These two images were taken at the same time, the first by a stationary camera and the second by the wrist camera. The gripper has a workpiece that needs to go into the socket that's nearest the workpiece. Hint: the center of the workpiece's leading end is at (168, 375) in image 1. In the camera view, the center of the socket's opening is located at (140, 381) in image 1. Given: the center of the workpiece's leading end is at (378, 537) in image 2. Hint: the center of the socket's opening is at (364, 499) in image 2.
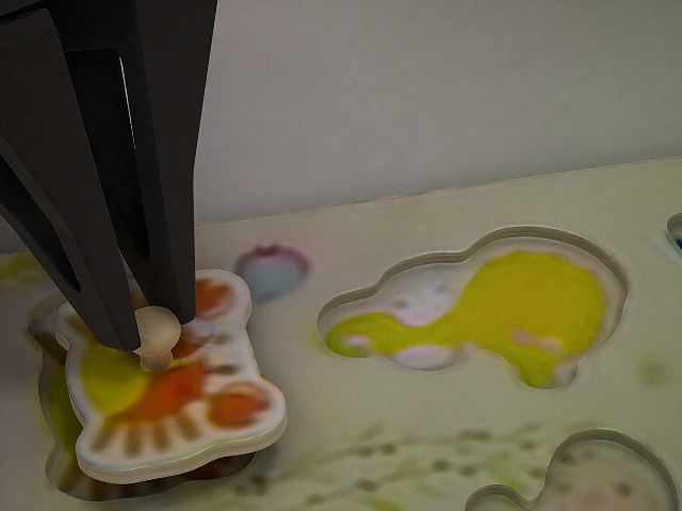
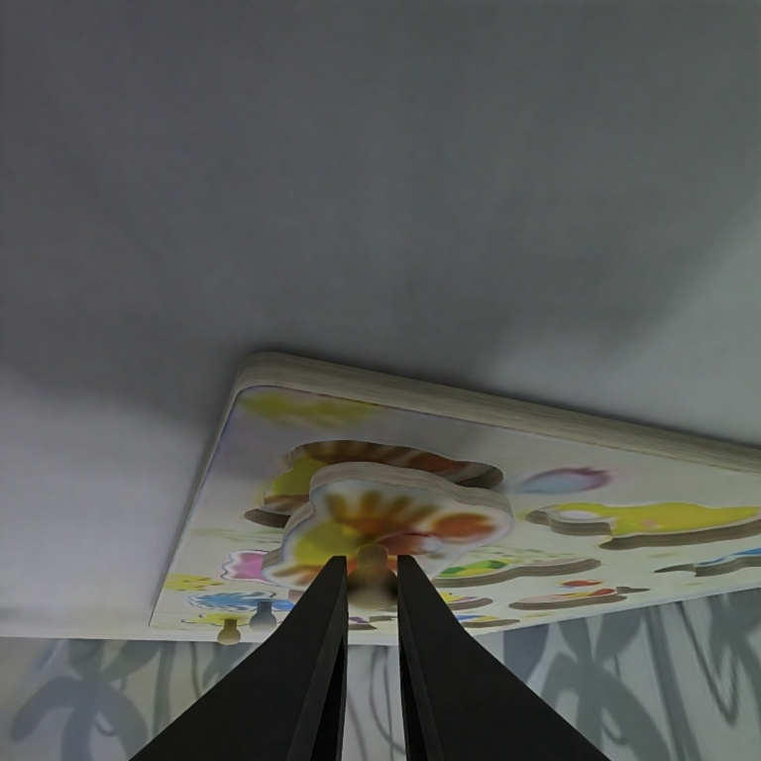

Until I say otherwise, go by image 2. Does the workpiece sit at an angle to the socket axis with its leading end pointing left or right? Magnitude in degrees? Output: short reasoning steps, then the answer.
Leading end at (378, 537)
10 mm back along its center line: (378, 581)
If it were straight, that would be at (378, 584)
The difference has a component of 0.5 px left
At about 4.67 px/mm, that's 0.5 / 4.67 = 0.1 mm
Its rear end leans asin(0.1 / 10) = 1° that way, so its leading end points right
So: 1° right
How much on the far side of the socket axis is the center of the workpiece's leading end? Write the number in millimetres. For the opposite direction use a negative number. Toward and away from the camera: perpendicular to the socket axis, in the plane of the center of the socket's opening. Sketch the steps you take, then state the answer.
Image 2: leading end at (378, 537), socket at (364, 499)
Image 1: leading end at (168, 375), socket at (140, 381)
Let g be the gap along the axis, d the offset away from image 2's camera, and s the offset to the right in image 2
s ≈ 3.2 mm
In image 2 it looks 8.3 mm out along the axis: 0.95 g + 0.31 d = 8.3
In image 1 it looks 0.9 mm out along the axis: 0.63 g - 0.68 d + 0.38 s = 0.9
Solving: g = 6.6 mm, d = 6.6 mm
So: 6.6
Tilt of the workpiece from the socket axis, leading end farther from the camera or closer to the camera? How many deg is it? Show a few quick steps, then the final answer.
Leading end at (378, 537)
10 mm back along its center line: (378, 581)
If it were straight, that would be at (378, 584)
The difference has a component of 1.5 px closer to the camera
At about 0.83 px/mm, that's 1.5 / 0.83 = 1.8 mm
Its rear end leans asin(1.8 / 10) = 10° that way, so its leading end points farther from the camera
So: 10° farther
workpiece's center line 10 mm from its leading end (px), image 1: (162, 339)
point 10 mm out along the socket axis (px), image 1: (138, 351)
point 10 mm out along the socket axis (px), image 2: (364, 545)
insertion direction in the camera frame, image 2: [-0.01, -0.86, 0.51]
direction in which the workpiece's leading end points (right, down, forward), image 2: [0.00, -0.75, 0.66]
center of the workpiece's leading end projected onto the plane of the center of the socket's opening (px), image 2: (378, 508)
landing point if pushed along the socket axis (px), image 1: (168, 394)
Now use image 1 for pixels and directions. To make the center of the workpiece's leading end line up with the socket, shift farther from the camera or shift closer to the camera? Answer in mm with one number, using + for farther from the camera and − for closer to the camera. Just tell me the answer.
4.1
